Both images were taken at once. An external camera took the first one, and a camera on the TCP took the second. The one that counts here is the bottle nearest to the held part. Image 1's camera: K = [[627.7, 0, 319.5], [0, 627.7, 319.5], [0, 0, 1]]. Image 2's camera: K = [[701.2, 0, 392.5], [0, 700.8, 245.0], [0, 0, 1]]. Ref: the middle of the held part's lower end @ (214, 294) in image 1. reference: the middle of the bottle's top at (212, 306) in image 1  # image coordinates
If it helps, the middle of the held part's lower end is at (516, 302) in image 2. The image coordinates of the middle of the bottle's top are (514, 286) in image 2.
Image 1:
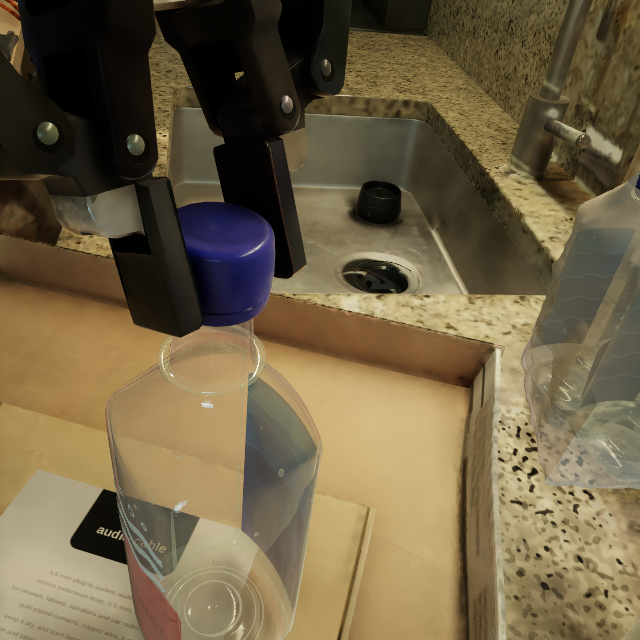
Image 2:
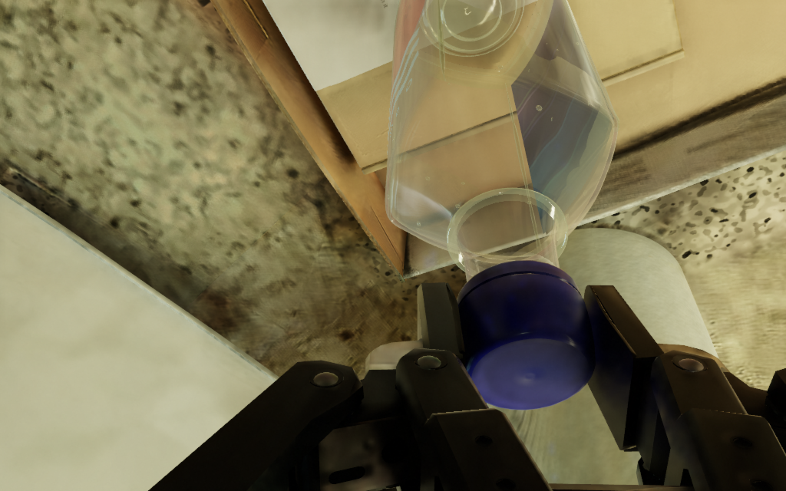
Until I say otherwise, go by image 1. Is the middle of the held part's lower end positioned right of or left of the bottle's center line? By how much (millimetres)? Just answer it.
Right, 0.5 mm
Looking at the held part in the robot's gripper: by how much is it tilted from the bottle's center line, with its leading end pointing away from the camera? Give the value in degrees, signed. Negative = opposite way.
0
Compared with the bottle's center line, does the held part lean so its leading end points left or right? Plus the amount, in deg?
Left, 3°
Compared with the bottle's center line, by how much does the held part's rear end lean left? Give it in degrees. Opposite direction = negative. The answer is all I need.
-3
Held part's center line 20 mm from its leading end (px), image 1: (218, 231)
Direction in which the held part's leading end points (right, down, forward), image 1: [-0.15, 0.78, 0.61]
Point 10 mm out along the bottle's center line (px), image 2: (519, 316)
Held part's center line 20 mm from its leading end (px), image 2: (528, 369)
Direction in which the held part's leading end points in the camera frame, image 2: [0.00, -0.68, 0.73]
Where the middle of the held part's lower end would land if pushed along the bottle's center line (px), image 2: (514, 288)
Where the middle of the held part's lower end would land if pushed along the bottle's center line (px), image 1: (214, 307)
